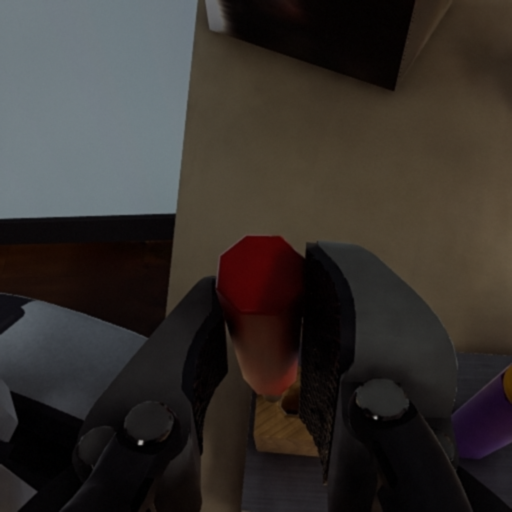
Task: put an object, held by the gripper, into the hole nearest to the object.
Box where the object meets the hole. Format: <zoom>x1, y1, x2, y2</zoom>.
<zoom>200, 340, 310, 450</zoom>
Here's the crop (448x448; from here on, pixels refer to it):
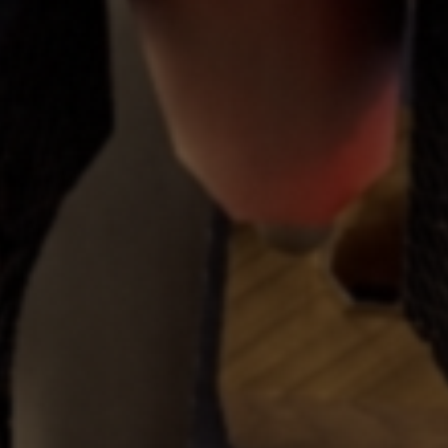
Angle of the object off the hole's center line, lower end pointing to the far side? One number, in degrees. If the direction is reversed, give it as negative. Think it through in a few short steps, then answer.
If it were straight, the object would be seen about 16° from end-on
It's seen about 11° from end-on
Its tail end leans 16 - 11 = 5° to the near side, so its lower end points to the far side
Answer: +5
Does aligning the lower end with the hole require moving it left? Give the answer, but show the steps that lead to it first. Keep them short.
Lower end at (295, 214), hole at (377, 248)
Gap along the axis ≈ 0.6 mm
Pushed straight in, it lands at (295, 215)
Its miss has a component of 81.7 px left
Scale that way ≈ 9.81 px/mm
Offset = 81.7 / 9.81 = 8.3 mm
Answer: No
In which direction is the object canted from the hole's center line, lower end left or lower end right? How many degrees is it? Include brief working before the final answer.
Lower end at (295, 214)
50 mm back along its center line: (282, 87)
If it were straight, that would be at (282, 38)
The difference has a component of 0.5 px right
At about 12.37 px/mm, that's 0.5 / 12.37 = 0.0 mm
Its tail end leans asin(0.0 / 50) = 0° that way
Answer: 0°
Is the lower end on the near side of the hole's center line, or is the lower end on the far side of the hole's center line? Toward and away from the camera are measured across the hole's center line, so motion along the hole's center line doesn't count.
Far side
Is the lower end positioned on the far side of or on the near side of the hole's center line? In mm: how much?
3.3 mm to the far side
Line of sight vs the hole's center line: 15°
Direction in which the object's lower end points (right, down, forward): [0.05, 0.45, 0.89]
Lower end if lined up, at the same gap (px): (377, 246)
